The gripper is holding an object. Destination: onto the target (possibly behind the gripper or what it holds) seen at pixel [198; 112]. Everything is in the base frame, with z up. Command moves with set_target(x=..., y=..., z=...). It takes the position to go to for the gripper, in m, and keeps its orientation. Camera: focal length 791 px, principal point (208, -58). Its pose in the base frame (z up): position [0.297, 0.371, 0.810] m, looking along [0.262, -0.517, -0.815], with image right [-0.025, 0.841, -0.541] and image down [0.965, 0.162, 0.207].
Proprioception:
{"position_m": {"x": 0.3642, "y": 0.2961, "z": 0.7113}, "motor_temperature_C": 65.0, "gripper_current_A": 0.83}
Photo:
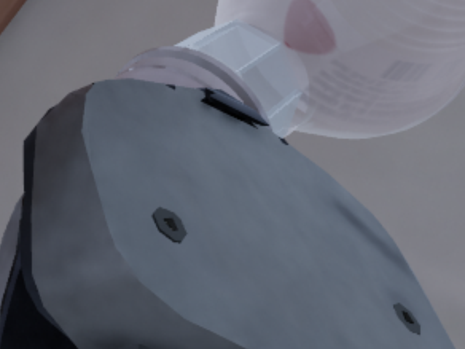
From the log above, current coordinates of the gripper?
{"x": 0.3642, "y": 0.2961, "z": 0.7113}
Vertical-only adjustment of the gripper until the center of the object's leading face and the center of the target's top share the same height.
set_target(x=0.3642, y=0.2961, z=0.7041)
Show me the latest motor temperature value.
65.0 C
